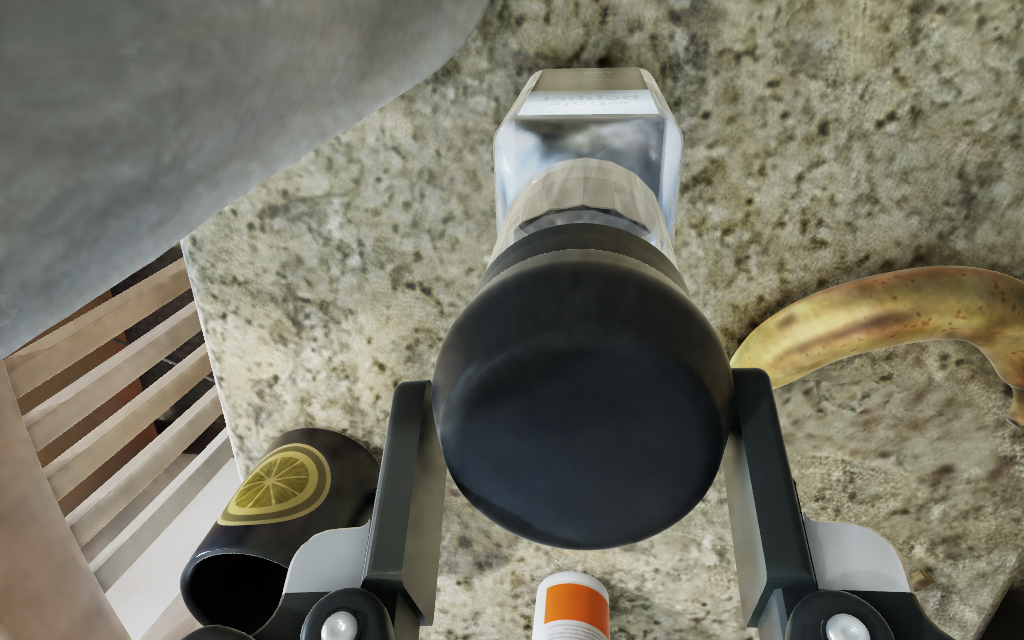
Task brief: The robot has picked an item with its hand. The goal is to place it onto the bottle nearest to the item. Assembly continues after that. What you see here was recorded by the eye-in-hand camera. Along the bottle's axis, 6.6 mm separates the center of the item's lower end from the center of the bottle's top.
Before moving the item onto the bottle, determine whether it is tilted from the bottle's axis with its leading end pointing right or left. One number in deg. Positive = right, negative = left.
-1
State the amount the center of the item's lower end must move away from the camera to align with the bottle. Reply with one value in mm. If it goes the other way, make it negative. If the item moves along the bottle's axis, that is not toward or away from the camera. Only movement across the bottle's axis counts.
-2.9
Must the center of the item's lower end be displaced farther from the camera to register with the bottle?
No
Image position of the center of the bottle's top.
[580, 302]
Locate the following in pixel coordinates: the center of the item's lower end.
[580, 328]
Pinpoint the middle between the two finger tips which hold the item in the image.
[579, 389]
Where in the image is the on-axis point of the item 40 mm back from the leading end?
[578, 446]
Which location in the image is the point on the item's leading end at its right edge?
[693, 333]
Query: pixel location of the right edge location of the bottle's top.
[679, 306]
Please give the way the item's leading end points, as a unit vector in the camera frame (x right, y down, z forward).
[0.10, -0.46, 0.88]
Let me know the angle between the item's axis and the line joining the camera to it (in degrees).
28°
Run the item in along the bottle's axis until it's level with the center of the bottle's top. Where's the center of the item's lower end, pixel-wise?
[580, 313]
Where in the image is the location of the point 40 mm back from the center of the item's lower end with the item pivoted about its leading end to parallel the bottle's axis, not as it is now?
[574, 449]
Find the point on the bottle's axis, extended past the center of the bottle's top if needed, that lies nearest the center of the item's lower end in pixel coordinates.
[579, 316]
